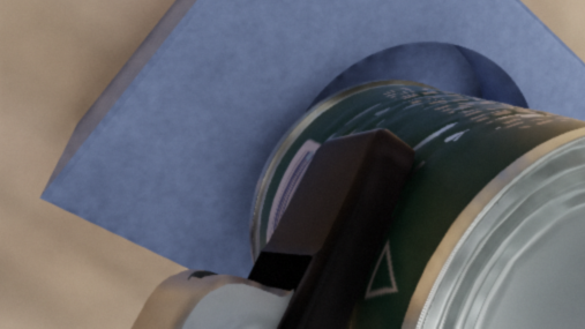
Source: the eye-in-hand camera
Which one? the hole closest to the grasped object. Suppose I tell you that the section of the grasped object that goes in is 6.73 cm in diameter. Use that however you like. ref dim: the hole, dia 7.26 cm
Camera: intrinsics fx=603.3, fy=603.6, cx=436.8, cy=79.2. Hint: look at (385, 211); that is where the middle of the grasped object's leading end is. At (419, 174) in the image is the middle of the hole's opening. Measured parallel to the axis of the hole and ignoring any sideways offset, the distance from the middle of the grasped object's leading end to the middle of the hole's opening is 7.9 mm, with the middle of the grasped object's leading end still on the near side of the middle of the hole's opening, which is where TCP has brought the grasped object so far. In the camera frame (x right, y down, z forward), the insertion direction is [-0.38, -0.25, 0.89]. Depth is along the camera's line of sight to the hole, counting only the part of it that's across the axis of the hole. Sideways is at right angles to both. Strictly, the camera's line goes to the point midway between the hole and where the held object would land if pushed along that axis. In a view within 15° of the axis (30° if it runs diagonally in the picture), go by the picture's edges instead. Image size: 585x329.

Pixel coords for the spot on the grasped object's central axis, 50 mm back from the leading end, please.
(502, 289)
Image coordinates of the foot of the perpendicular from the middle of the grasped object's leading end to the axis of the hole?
(430, 186)
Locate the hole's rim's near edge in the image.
(342, 72)
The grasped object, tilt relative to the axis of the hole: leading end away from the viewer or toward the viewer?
away
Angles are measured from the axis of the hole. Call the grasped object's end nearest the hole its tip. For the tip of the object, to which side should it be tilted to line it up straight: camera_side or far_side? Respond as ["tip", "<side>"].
["tip", "camera_side"]
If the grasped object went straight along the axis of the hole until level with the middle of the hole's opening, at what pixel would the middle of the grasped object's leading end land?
(376, 198)
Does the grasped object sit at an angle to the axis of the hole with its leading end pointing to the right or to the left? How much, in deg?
left, 11 degrees
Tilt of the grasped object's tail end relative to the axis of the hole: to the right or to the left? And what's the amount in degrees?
right, 11 degrees
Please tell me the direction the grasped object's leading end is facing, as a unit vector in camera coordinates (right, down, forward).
[-0.50, -0.09, 0.86]
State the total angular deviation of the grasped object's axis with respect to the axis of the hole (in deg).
11 degrees
